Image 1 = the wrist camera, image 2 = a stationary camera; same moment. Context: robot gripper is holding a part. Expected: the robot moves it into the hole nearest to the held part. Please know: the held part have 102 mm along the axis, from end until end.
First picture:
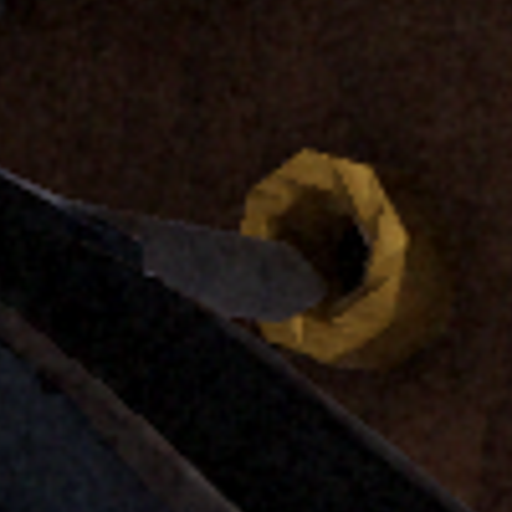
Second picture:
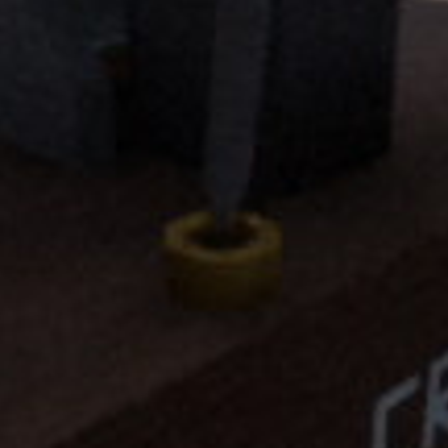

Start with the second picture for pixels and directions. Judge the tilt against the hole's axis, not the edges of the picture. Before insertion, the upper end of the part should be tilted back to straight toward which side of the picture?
Left
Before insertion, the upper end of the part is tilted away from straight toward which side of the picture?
Right
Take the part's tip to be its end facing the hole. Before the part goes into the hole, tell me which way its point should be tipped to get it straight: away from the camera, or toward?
Toward
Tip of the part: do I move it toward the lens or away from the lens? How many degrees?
Toward the lens, 4°
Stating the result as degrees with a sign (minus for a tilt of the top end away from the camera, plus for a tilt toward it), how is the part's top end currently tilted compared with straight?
+4°
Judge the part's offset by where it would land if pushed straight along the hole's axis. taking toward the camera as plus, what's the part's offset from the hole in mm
+3 mm
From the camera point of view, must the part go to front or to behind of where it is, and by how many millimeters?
To behind, 3 mm
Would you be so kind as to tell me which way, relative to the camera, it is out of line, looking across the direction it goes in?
Toward the camera
